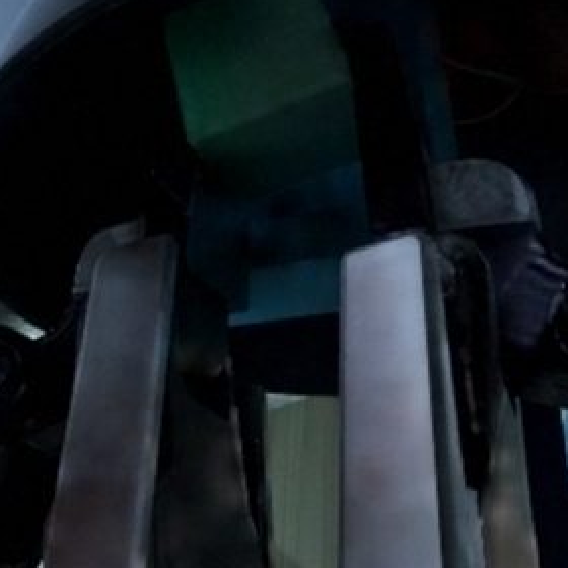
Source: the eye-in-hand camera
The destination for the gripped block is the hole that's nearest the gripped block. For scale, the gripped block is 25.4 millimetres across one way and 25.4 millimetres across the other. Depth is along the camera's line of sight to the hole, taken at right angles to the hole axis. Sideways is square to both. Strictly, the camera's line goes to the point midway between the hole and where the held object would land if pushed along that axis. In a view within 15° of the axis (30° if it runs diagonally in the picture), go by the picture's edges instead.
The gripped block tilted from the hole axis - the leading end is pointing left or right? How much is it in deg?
Left, 4°
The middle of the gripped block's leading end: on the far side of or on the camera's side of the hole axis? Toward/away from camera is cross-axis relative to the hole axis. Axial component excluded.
Far side
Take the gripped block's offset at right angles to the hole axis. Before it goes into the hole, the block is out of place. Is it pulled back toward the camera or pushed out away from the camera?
Pushed out
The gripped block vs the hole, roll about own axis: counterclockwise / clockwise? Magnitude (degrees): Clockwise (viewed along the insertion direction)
Counterclockwise, 14°
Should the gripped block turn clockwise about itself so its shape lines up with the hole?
Yes
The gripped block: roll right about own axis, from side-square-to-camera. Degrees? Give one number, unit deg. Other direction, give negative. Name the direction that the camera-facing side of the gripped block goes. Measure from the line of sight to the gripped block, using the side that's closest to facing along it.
-11
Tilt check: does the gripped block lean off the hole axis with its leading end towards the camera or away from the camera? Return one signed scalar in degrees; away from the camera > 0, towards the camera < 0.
9
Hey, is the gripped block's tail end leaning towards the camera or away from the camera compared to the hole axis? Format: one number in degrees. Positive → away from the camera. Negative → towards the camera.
-9
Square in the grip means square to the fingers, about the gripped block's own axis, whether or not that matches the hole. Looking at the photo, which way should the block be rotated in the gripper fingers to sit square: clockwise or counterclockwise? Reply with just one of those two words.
clockwise
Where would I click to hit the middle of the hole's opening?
[305, 141]
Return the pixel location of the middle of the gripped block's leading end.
[294, 121]
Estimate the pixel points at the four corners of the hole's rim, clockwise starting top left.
[239, 95], [377, 59], [388, 197], [230, 227]
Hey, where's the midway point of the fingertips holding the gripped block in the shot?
[288, 67]
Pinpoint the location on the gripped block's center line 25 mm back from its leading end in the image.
[248, 44]
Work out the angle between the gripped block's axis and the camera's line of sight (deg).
33°
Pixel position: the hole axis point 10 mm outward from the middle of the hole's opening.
[282, 111]
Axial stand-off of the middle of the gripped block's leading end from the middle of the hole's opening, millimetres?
5 mm
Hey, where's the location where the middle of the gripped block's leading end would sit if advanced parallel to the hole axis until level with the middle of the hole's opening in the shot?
[304, 133]
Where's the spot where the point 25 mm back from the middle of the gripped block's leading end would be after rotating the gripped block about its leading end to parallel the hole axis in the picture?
[228, 36]
